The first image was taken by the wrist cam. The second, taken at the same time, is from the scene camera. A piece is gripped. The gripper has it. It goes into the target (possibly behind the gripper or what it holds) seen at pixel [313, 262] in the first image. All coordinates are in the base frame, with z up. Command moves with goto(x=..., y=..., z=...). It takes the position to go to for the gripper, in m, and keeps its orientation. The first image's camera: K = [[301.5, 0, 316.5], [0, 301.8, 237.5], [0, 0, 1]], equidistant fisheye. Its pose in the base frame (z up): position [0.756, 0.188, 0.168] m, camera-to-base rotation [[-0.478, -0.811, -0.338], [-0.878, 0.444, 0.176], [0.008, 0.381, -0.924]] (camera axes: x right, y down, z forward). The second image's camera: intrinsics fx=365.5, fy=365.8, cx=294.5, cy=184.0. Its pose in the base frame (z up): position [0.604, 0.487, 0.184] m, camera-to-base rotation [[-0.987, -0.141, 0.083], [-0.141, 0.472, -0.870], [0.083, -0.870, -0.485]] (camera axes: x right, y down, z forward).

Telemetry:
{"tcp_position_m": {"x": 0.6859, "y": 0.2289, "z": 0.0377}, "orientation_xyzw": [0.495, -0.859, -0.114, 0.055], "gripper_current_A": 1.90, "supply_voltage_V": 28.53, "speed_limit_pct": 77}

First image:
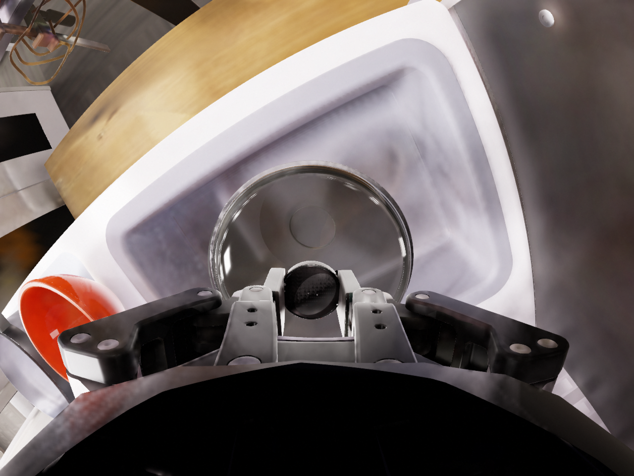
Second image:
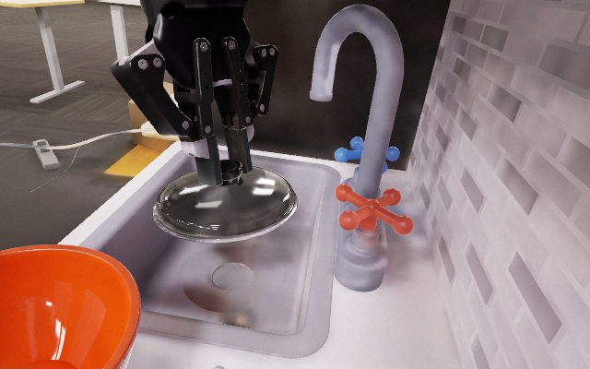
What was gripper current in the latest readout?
1.90 A
